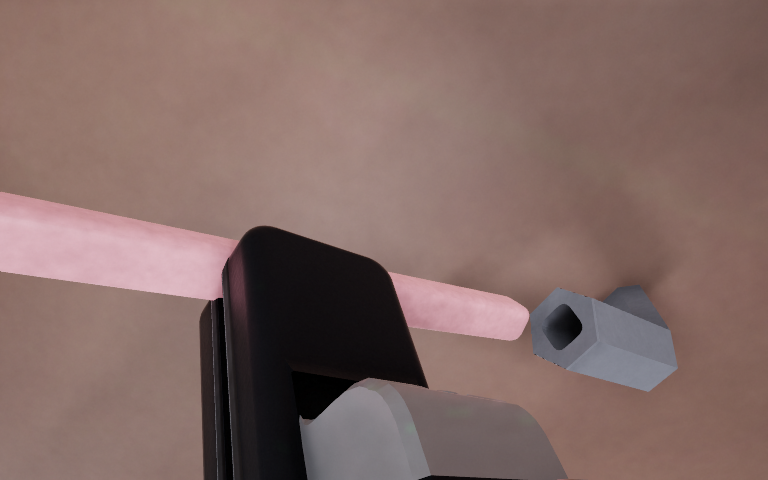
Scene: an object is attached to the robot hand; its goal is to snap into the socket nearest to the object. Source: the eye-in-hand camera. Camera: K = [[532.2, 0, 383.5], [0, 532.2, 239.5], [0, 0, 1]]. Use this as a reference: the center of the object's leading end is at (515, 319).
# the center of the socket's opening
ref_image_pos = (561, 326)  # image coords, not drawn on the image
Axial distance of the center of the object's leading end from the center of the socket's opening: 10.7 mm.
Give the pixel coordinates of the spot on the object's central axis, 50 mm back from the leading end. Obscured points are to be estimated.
(307, 283)

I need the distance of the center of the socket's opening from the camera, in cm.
11.8 cm

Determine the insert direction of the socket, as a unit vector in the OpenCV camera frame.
[0.78, 0.29, 0.56]

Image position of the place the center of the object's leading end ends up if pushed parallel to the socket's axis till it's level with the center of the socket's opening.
(547, 330)

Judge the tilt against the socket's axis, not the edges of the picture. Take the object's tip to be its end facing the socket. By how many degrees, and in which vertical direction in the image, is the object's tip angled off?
5° up

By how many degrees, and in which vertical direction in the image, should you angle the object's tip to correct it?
5° down

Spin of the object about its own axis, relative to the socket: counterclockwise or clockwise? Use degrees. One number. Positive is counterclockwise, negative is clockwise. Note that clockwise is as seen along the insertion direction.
20

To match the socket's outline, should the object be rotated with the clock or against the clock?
with

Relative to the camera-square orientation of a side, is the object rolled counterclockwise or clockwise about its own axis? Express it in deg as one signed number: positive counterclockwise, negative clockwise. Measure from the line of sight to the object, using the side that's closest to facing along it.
-21

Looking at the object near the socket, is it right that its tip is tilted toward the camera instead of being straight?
No

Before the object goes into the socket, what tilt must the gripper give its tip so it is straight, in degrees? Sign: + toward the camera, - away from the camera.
+5°

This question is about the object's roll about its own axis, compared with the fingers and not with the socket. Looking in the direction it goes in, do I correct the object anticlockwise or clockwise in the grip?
clockwise

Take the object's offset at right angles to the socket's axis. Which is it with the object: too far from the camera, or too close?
Too far from the camera, 2.9 mm.

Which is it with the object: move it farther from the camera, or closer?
Move it closer to the camera, 2.9 mm.

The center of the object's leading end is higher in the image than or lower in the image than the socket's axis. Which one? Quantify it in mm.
lower, 1.6 mm

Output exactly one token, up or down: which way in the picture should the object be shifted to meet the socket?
up
